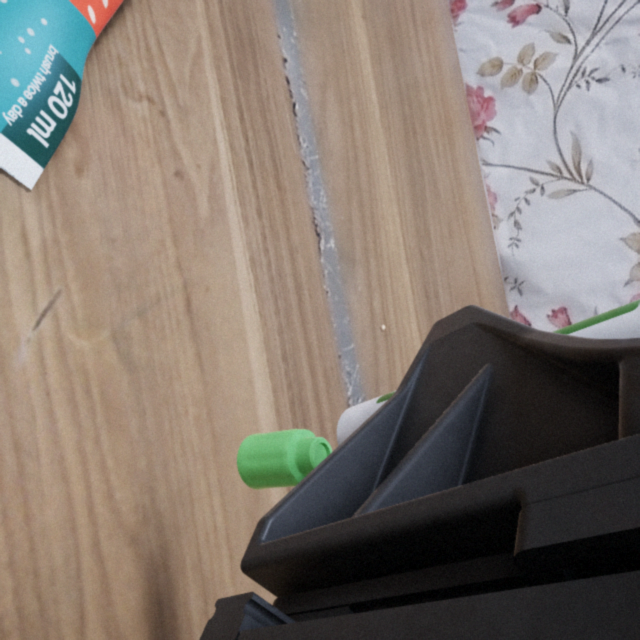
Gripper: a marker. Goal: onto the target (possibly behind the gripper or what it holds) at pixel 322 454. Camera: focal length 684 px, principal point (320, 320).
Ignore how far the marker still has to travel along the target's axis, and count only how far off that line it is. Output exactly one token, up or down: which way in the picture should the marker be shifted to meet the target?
down

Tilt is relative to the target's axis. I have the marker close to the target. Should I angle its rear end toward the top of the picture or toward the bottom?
Bottom

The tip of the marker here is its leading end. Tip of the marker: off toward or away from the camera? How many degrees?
Away, 12°

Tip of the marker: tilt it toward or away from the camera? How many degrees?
Toward, 12°

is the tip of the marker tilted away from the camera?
yes

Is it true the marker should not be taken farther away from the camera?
No

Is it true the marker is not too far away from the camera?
Yes

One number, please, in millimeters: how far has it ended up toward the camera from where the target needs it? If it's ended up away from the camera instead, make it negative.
+12.1 mm
